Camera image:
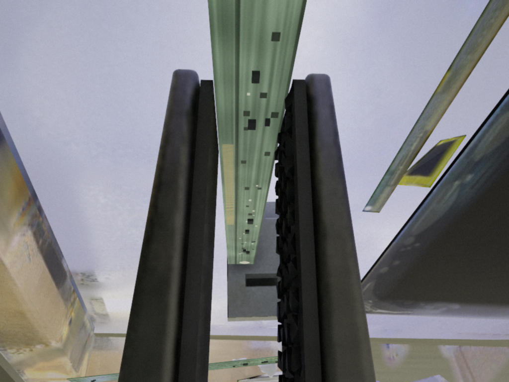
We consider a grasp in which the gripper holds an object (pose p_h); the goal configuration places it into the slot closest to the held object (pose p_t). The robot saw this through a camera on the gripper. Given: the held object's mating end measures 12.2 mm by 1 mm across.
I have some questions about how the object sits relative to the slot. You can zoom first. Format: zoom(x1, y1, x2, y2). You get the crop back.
zoom(170, 220, 310, 360)
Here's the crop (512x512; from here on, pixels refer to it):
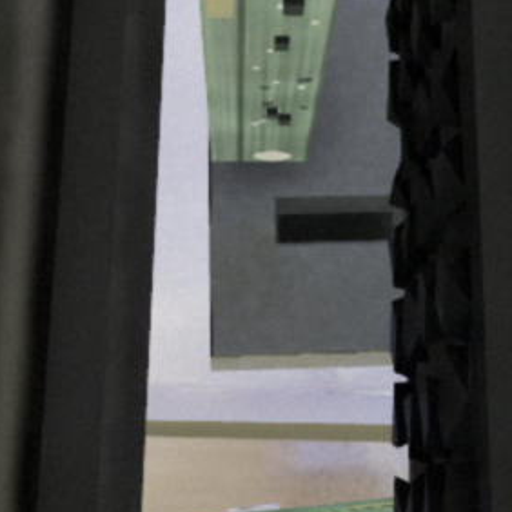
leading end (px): (259, 157)
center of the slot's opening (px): (340, 218)
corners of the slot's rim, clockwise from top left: (274, 197), (404, 194), (406, 239), (276, 243)
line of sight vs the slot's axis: 11°
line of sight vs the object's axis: 13°
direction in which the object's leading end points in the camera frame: [-0.05, 0.39, 0.92]
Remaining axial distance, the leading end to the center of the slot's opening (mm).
Can't tell exactly from nearly end-on: roughly 0 to 14 mm. A side view would help.
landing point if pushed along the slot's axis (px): (257, 169)
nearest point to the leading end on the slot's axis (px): (345, 208)
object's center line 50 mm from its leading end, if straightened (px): (275, 48)
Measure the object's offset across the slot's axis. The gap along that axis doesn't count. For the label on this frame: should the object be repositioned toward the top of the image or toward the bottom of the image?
Bottom
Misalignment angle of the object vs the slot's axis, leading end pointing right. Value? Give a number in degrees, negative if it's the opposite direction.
1
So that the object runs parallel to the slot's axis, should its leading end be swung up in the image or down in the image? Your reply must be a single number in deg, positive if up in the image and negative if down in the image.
1
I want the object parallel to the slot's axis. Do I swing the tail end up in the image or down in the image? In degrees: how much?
down, 1°
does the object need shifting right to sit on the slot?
yes
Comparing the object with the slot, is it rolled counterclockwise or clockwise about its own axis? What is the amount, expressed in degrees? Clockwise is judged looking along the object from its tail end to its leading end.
clockwise, 2°
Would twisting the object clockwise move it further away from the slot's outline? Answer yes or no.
Yes
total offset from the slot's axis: 13 mm
